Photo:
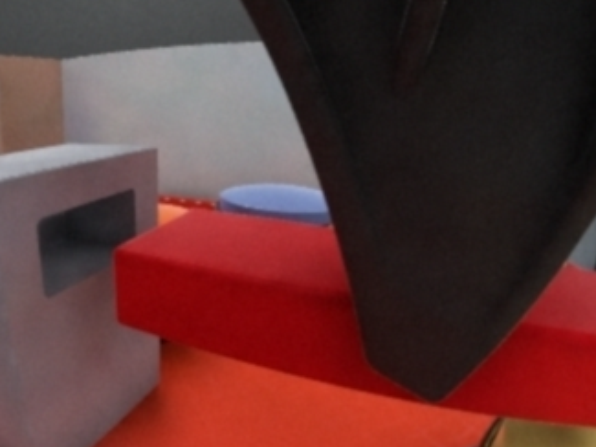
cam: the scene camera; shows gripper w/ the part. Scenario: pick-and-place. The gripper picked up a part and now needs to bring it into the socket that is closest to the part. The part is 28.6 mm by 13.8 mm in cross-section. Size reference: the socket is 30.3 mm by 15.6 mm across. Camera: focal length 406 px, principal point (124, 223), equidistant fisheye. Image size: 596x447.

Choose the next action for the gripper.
Shift the part 1.5 mm up in the image. Then slide it straight in.
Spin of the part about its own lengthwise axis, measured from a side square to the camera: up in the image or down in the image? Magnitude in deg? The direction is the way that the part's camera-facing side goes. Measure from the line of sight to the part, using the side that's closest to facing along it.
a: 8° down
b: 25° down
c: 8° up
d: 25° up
b
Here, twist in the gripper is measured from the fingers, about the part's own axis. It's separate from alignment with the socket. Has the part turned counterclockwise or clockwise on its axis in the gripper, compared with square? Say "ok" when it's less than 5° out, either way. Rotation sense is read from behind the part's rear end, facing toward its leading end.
ok
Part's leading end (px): (157, 259)
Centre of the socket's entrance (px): (94, 238)
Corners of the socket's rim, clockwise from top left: (35, 220), (134, 187), (136, 251), (44, 300)
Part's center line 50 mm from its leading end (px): (439, 314)
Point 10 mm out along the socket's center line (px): (134, 246)
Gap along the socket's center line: 15.1 mm
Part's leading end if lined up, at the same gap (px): (157, 251)
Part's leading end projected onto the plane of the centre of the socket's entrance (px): (94, 245)
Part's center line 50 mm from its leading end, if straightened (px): (440, 315)
